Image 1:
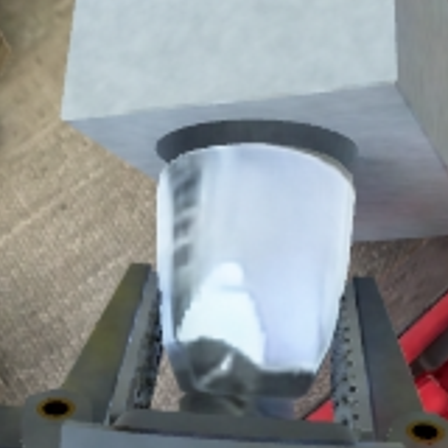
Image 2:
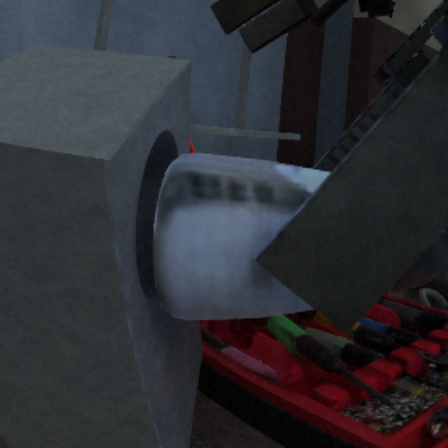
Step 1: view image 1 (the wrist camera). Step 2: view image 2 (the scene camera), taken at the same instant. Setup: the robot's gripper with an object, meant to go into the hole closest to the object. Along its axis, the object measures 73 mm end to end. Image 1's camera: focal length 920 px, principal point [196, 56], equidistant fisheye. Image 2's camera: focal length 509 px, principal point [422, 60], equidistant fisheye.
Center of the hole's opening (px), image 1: [255, 152]
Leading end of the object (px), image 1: [256, 171]
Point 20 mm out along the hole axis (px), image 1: [252, 242]
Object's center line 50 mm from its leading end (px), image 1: [245, 398]
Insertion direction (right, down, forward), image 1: [0.06, -0.91, 0.42]
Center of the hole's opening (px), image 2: [160, 214]
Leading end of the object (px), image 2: [171, 233]
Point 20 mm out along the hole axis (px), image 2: [240, 223]
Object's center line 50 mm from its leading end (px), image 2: [373, 245]
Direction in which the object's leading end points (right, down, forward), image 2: [-0.96, -0.08, -0.25]
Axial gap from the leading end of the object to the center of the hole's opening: 2.9 mm
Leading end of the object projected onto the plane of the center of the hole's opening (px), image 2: [160, 232]
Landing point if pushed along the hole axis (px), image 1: [256, 159]
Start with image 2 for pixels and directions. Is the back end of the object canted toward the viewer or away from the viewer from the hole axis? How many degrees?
0°
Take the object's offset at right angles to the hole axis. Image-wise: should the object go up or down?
Up
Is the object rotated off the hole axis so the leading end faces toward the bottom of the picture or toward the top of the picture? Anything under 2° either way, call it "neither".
neither
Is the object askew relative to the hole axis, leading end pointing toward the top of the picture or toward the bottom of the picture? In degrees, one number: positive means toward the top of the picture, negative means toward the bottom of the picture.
-1
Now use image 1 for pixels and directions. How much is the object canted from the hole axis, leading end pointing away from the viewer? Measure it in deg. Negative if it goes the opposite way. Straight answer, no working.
1
